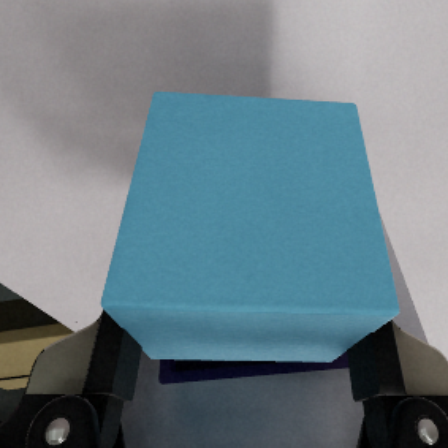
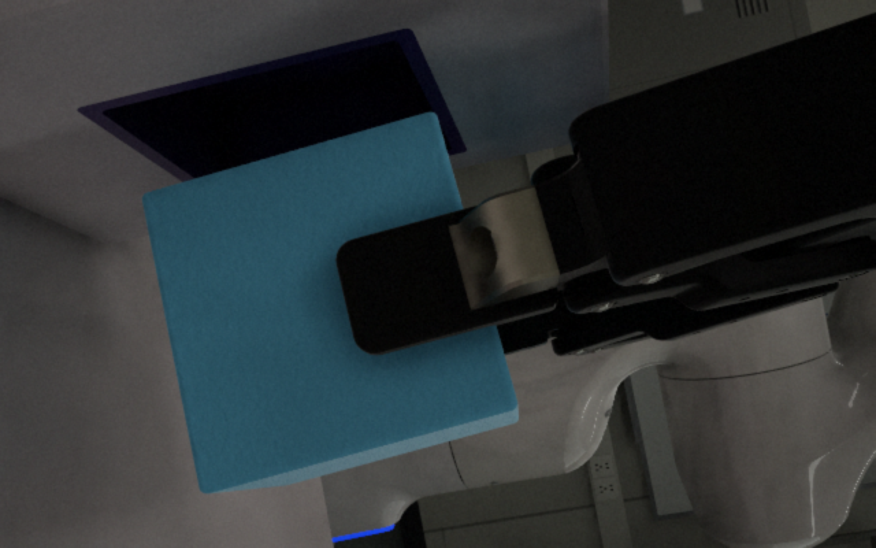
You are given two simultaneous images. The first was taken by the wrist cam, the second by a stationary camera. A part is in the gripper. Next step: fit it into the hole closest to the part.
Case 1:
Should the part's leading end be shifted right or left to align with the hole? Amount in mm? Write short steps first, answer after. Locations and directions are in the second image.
Leading end at (319, 194), hole at (297, 133)
Gap along the axis ≈ 14.1 mm
Pushed straight in, it lands at (311, 137)
Its miss has a component of 13.8 px right
Scale that way ≈ 4.38 px/mm
Offset = 13.8 / 4.38 = 3.2 mm
Answer: 3.2 mm left
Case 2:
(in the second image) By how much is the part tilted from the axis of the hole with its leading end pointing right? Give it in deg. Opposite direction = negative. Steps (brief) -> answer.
Leading end at (319, 194)
50 mm back along its center line: (371, 408)
If it were straight, that would be at (347, 412)
The difference has a component of 24.1 px right
At about 4.67 px/mm, that's 24.1 / 4.67 = 5.2 mm
Its tail end leans asin(5.2 / 50) = 6° that way, so its leading end points left
Answer: -6
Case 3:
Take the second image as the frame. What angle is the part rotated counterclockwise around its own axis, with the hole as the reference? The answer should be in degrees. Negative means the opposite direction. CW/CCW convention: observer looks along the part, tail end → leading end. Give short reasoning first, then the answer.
Across its leading end, its midline runs from (192, 230) to (447, 157)
Matched to the hole, that would run from (197, 233) to (445, 153)
So it's rolled about 5° clockwise
Answer: -5
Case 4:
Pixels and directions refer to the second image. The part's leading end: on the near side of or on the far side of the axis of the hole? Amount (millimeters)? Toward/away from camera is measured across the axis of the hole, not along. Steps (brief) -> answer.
The second image: leading end at (319, 194), hole at (297, 133)
The first image: leading end at (245, 270), hole at (251, 280)
Let g be the gap along the axis, d the offset away from the second image's camera, and s the offset to the right in the second image
s ≈ 3.1 mm
In the second image it looks 14.2 mm out along the axis: 0.91 g + 0.4 d = 14.2
In the first image it looks -3.1 mm across the axis (right is positive): -1.0 d - 0.01 s = -3.1
Solving: g = 14.3 mm, d = 3.1 mm
Answer: 3.1 mm to the far side
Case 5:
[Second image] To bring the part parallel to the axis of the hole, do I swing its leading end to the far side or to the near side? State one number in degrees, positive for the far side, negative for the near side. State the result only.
1
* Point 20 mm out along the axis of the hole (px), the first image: (256, 257)
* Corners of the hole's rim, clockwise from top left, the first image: (178, 218), (310, 215), (342, 357), (169, 372)
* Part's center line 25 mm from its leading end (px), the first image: (248, 242)
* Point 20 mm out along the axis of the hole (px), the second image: (307, 215)
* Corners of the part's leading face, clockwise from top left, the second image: (138, 192), (434, 107), (456, 195), (233, 258)
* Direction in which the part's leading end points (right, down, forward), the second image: [-0.26, -0.94, 0.22]
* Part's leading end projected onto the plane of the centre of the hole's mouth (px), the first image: (242, 286)
